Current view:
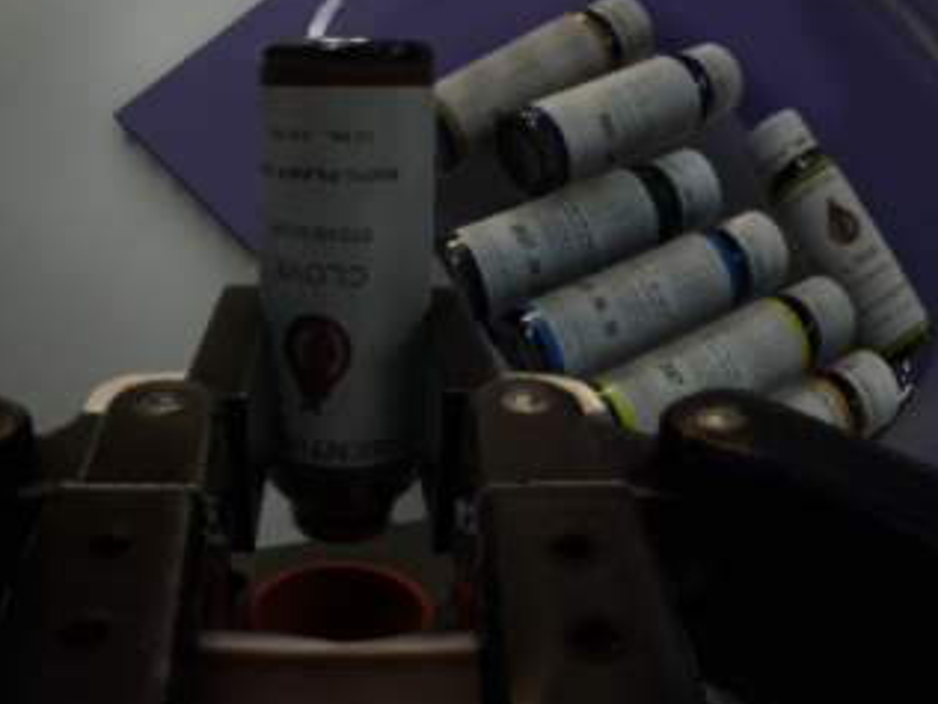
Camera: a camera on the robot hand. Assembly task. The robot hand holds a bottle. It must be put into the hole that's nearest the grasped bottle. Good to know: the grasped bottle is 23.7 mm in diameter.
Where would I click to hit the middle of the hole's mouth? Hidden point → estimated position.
[341, 609]
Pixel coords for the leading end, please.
[340, 516]
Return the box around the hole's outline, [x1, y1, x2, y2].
[258, 566, 423, 658]
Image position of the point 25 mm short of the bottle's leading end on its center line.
[344, 363]
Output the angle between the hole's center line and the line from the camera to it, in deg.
54
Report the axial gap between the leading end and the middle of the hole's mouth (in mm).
12.3
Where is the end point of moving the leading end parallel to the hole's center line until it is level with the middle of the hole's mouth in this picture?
[337, 582]
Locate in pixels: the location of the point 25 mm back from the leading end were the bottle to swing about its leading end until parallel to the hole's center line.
[348, 362]
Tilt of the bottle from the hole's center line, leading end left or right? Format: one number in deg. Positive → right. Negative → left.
1
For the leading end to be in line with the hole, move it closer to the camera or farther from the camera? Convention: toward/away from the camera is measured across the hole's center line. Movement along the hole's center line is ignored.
closer
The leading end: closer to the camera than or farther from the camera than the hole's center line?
farther
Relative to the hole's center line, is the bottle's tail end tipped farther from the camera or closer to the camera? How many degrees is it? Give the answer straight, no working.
1 deg closer
